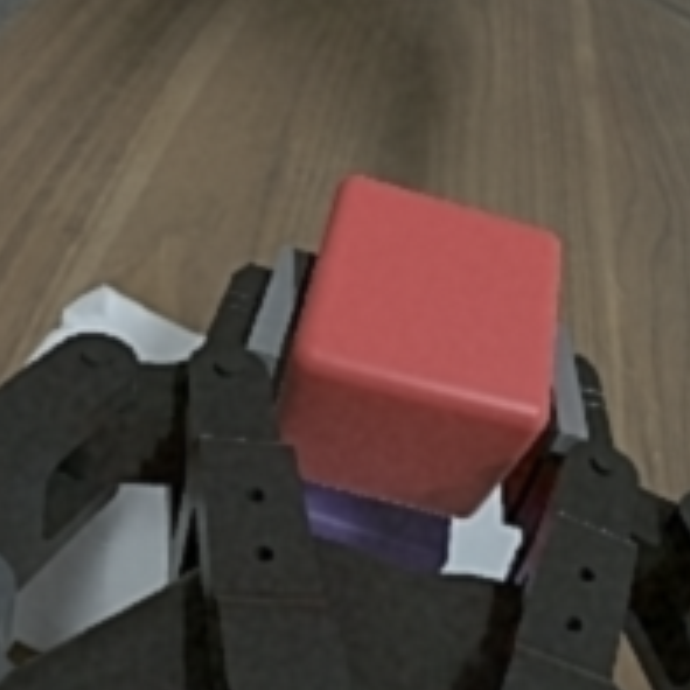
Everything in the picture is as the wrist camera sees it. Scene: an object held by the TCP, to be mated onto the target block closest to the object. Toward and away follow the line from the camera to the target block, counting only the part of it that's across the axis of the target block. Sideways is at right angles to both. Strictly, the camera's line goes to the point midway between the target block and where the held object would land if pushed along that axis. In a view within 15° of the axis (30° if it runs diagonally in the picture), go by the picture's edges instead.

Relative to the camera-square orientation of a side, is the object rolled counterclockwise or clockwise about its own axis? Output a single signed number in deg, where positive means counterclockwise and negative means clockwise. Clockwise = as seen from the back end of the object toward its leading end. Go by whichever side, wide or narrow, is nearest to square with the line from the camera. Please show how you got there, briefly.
Across its leading end, its midline runs from (285, 381) to (482, 434)
Square to the camera, that would run from (292, 364) to (477, 451)
So it's rolled about 12° counterclockwise
So: +12
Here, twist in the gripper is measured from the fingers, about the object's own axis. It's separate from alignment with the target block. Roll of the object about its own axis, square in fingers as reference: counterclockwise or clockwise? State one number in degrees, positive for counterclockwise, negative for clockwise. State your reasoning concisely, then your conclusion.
Across its leading end, its midline runs from (285, 381) to (482, 434)
Square in the fingers, that would run from (285, 381) to (482, 433)
So it's rolled about 0°
So: 0
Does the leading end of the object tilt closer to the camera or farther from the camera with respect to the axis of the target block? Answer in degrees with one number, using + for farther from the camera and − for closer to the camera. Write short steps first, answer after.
If it were straight, the object would be seen about 44° from end-on
It's seen about 32° from end-on
Its back end leans 44 - 32 = 12° closer to the camera, so its leading end points farther from the camera
So: +12
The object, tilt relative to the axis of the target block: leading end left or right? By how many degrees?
right, 5 deg
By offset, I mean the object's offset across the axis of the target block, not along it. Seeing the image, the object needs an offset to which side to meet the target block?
The right
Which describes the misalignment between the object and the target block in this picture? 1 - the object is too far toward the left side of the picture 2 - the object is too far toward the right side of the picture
1
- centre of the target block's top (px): (370, 453)
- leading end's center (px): (384, 408)
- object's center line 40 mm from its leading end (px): (439, 293)
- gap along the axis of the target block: 14.5 mm
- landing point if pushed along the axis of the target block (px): (357, 448)
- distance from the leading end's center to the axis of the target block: 3.1 mm
